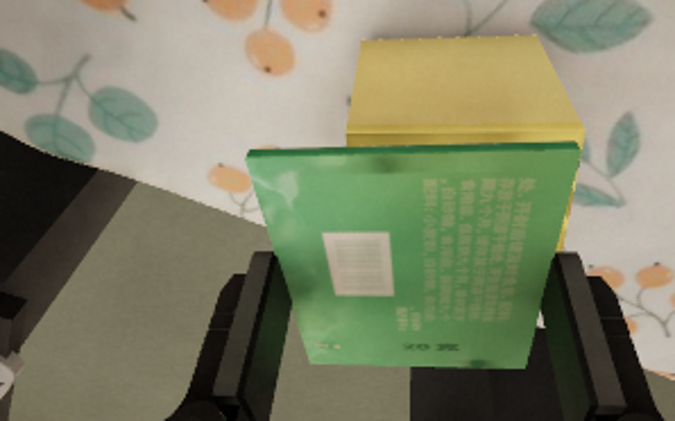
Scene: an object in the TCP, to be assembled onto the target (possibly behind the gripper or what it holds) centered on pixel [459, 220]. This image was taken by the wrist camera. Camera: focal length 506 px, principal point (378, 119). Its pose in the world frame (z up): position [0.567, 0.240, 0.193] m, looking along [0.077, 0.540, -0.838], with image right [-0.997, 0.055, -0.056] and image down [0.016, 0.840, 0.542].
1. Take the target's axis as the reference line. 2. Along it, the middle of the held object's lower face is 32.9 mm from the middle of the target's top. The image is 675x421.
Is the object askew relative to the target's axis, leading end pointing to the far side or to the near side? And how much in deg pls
Near side, 7°
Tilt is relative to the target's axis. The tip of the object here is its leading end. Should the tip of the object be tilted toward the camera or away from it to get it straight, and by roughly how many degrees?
Away from the camera, 7°
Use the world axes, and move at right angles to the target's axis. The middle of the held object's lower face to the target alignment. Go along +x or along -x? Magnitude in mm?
-x, 15.5 mm
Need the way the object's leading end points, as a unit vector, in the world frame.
[0.00, -0.12, -0.99]
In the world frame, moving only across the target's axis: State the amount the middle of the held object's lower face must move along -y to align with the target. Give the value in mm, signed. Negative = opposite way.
-12.4
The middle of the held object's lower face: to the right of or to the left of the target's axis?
Left
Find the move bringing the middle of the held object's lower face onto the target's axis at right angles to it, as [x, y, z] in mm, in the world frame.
[-15.5, 12.4, 0.0]
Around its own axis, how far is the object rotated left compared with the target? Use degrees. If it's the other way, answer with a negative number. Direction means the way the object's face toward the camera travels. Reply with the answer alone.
0
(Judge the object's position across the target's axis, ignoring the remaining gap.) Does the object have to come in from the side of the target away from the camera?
No
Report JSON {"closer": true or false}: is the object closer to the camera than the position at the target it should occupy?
{"closer": true}
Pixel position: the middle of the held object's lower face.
(412, 273)
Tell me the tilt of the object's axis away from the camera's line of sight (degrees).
57°
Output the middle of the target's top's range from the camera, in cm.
17.3 cm
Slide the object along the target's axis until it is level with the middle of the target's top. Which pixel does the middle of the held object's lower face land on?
(412, 192)
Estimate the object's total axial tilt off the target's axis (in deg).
7°
